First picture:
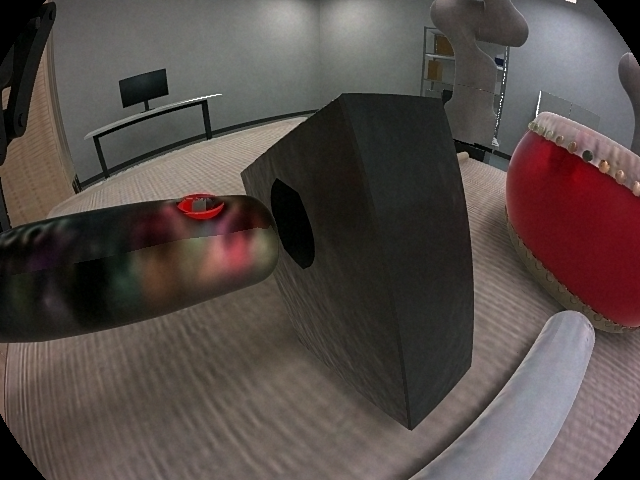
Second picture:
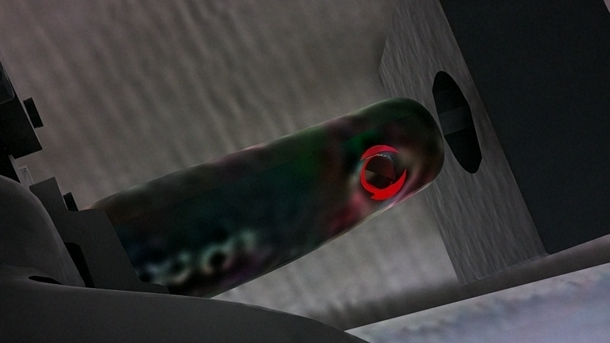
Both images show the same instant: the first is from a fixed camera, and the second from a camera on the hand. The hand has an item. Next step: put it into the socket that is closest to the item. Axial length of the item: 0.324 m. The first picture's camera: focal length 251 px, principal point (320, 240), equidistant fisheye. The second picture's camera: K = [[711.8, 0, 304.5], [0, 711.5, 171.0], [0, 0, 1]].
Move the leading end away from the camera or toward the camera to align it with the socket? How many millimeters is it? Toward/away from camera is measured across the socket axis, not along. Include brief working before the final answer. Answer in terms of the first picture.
The first picture: leading end at (269, 232), socket at (290, 225)
The second picture: leading end at (429, 131), socket at (455, 122)
Let g be the gap along the axis, d the offset away from the first picture's camera, and s the offset downward in the first picture
s ≈ -0.1 mm
In the first picture it looks 6.9 mm out along the axis: 0.93 g + 0.37 d = 6.9
In the second picture it looks 0.1 mm across the axis (down is positive): -0.93 d + 0.36 s = 0.1
Solving: g = 7.5 mm, d = -0.1 mm
So: Away, 0.1 mm
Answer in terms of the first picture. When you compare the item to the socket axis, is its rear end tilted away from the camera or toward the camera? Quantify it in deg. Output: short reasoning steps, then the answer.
If it were straight, the item would be seen about 73° from end-on
It's seen about 65° from end-on
Its rear end leans 73 - 65 = 8° toward the camera, so its leading end points away from the camera
So: Toward, 8°
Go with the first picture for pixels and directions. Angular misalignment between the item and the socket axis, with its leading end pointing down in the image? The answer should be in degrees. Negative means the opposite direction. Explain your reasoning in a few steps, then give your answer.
Leading end at (269, 232)
50 mm back along its center line: (105, 274)
If it were straight, that would be at (118, 293)
The difference has a component of 21.5 px up in the image
At about 3.71 px/mm, that's 21.5 / 3.71 = 5.8 mm
Its rear end leans asin(5.8 / 50) = 7° that way, so its leading end points down in the image
So: 7
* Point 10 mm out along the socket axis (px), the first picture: (261, 235)
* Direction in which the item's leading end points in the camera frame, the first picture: [0.78, -0.22, 0.58]
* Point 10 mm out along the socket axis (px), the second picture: (419, 134)
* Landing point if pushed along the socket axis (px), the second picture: (455, 122)
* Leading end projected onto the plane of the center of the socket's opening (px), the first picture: (290, 224)
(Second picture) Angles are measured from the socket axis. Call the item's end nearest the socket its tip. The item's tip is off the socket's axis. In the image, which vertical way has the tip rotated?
Up
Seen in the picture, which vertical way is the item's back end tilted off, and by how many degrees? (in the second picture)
Down, 6°
